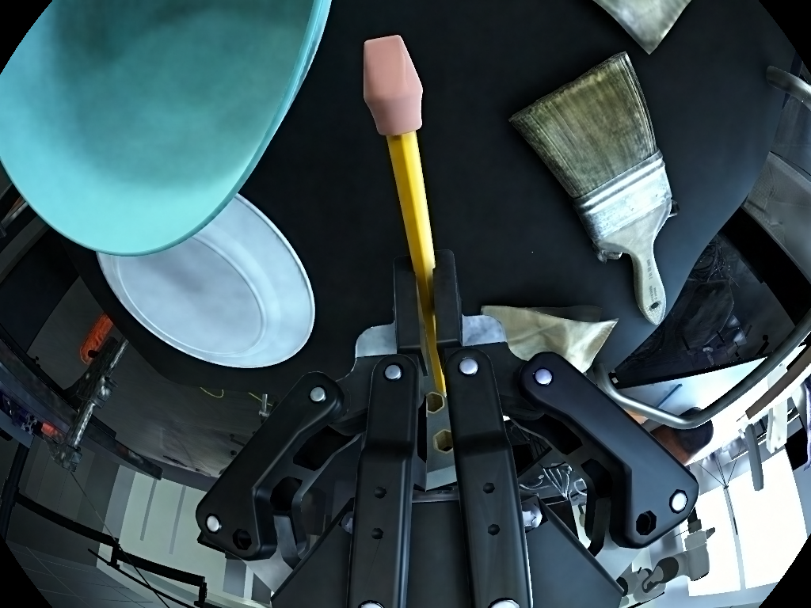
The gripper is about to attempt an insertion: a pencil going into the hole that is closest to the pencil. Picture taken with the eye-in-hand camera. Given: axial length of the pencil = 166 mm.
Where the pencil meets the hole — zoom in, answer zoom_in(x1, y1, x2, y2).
zoom_in(390, 350, 490, 450)
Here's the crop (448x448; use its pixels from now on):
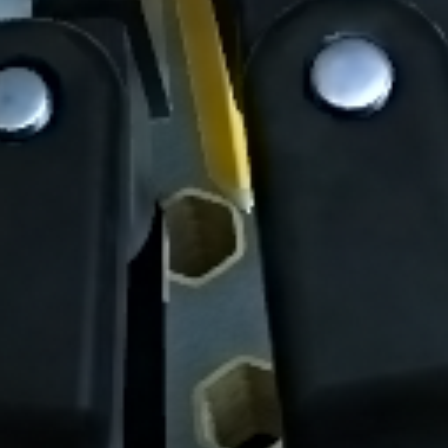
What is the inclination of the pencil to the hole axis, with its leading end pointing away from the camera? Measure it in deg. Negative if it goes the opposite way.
3
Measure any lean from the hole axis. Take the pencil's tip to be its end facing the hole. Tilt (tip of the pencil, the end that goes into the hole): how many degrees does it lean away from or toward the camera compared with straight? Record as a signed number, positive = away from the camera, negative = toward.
3°
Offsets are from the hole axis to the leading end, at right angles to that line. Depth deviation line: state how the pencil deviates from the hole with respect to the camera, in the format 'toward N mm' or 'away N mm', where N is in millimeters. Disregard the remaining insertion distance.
toward 2.9 mm
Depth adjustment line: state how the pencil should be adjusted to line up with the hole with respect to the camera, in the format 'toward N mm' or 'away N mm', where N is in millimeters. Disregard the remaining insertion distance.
away 2.9 mm
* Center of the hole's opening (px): [192, 236]
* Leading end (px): [244, 211]
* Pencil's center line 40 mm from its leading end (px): [220, 47]
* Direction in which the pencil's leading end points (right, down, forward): [0.16, 0.66, 0.73]
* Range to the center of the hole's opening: 19.2 cm
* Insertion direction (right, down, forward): [0.18, 0.69, 0.70]
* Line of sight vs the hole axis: 27°
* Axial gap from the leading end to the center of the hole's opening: 8.9 mm
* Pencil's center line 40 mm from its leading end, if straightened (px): [210, 33]
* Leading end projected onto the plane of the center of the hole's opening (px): [250, 242]
